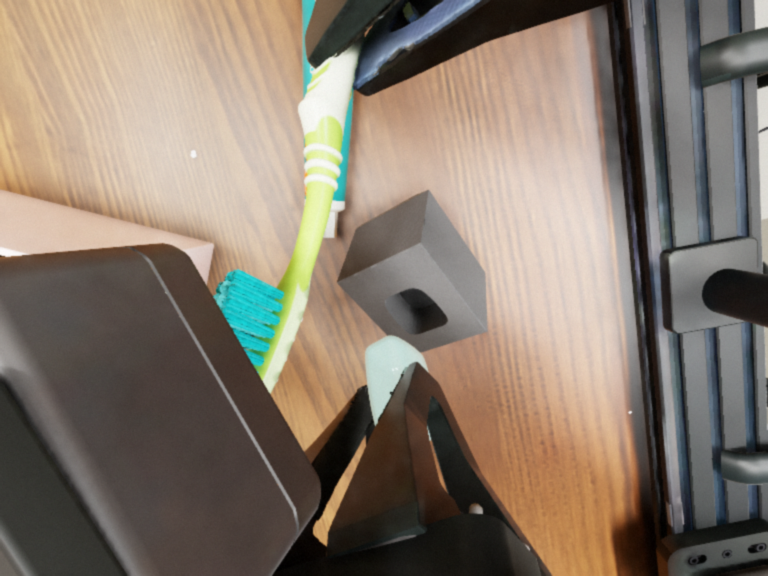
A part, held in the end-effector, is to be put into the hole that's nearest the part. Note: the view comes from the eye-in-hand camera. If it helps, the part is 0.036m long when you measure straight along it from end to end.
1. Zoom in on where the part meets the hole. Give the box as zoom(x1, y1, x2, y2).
zoom(340, 260, 490, 410)
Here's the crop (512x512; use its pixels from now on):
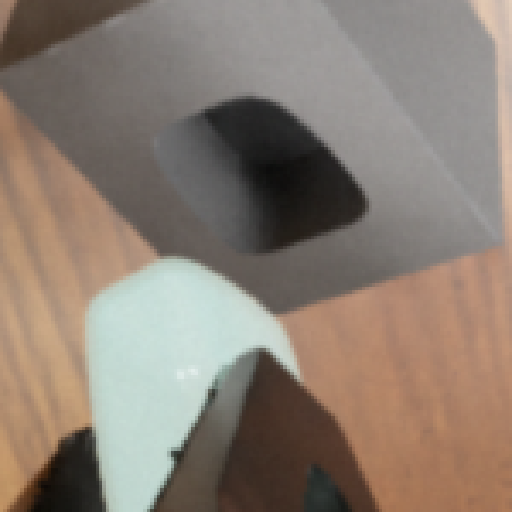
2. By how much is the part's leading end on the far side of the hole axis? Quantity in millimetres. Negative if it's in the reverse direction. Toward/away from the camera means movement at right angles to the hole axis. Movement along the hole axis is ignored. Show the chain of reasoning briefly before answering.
Leading end at [180, 305], hole at [256, 178]
Gap along the axis ≈ 12.0 mm
Pushed straight in, it lands at [193, 228]
Its miss has a component of 60.3 px farther from the camera
Scale that way ≈ 5.72 px/mm
Offset = 60.3 / 5.72 = 10.5 mm
=> 10.5
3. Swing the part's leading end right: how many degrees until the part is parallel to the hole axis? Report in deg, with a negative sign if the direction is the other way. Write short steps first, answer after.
Leading end at [180, 305]
10 mm back along its center line: [192, 379]
If it were straight, that would be at [167, 376]
The difference has a component of 25.4 px right
At about 9.09 px/mm, that's 25.4 / 9.09 = 2.8 mm
Its tail end leans asin(2.8 / 10) = 16° that way, so its leading end points left
=> 16
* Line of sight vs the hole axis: 46 deg
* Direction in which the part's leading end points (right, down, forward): [-0.12, -0.71, 0.69]
